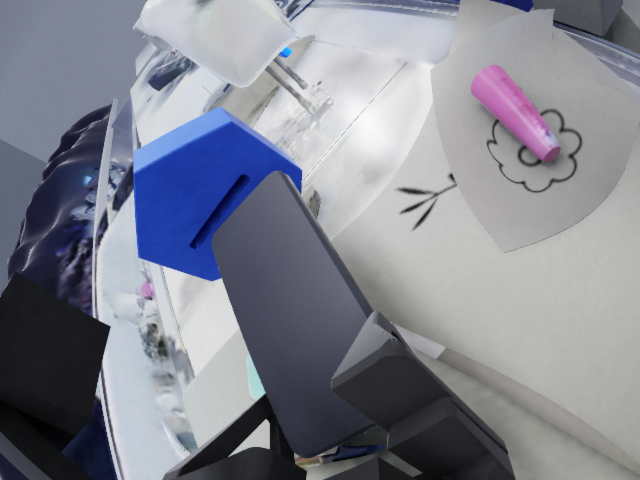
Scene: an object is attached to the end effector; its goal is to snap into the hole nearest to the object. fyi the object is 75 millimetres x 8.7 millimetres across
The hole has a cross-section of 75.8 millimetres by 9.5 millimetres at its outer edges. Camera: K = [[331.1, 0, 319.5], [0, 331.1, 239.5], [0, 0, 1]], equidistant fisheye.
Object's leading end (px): (243, 204)
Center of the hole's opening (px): (218, 213)
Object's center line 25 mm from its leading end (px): (255, 230)
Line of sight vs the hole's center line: 37°
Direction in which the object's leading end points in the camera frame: [-0.43, -0.71, 0.55]
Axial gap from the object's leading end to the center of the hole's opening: 28 mm
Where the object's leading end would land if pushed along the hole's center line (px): (233, 185)
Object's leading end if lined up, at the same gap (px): (227, 234)
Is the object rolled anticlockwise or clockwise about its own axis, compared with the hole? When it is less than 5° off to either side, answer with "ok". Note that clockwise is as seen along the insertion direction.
ok
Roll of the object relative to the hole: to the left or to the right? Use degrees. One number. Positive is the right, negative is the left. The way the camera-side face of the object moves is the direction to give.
1
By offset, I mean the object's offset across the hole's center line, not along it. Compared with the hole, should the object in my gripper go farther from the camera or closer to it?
It should go farther from the camera.
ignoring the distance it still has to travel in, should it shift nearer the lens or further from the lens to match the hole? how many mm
further from the lens, 18 mm
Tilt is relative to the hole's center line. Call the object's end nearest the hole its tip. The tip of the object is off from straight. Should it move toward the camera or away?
away
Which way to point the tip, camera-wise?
Away from the camera.
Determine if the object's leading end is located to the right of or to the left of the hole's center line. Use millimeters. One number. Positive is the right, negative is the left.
20
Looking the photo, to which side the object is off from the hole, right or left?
Right
